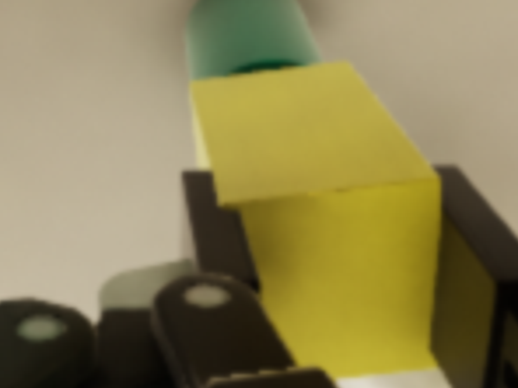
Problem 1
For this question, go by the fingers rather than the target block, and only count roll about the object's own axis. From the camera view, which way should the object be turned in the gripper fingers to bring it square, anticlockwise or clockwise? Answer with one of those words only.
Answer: clockwise

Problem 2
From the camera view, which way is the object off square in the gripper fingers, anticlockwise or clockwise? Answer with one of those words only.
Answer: anticlockwise

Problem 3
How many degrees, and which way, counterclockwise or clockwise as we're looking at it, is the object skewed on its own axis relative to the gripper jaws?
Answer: 7 degrees counterclockwise

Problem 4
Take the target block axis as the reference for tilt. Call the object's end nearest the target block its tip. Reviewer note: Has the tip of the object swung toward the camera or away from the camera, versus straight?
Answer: The tip has swung 4° away from the camera.

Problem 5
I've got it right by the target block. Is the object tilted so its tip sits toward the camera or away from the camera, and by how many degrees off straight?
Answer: Tip away from the camera, 4°

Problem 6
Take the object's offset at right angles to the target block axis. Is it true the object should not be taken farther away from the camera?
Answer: Yes

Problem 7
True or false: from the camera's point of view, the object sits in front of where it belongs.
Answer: False

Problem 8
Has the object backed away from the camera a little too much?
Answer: Yes

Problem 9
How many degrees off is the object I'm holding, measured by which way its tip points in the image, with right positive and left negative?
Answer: -3°
